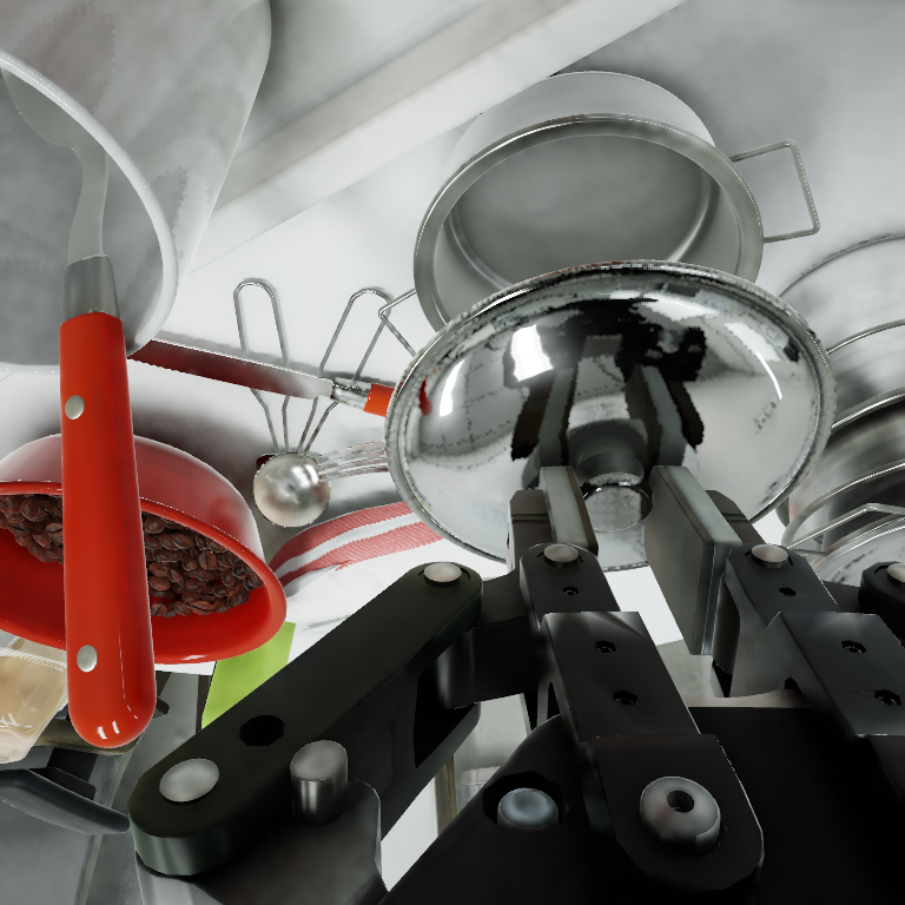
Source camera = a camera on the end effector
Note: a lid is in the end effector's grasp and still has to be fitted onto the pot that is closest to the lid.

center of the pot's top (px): (583, 278)
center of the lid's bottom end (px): (602, 441)
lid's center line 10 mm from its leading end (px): (608, 476)
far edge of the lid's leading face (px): (613, 564)
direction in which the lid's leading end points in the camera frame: [0.00, -0.74, 0.67]
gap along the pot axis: 73 mm
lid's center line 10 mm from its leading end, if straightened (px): (605, 478)
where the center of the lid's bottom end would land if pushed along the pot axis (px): (583, 234)
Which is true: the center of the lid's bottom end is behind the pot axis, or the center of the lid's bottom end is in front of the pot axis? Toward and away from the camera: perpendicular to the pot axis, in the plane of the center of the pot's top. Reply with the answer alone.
in front
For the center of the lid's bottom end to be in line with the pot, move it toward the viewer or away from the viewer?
away
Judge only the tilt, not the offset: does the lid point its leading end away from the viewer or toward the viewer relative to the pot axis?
away
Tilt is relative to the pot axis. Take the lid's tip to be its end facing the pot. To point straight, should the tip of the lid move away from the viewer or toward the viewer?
toward
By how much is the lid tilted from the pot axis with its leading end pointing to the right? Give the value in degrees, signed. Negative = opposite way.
-3.1
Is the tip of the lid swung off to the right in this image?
No.
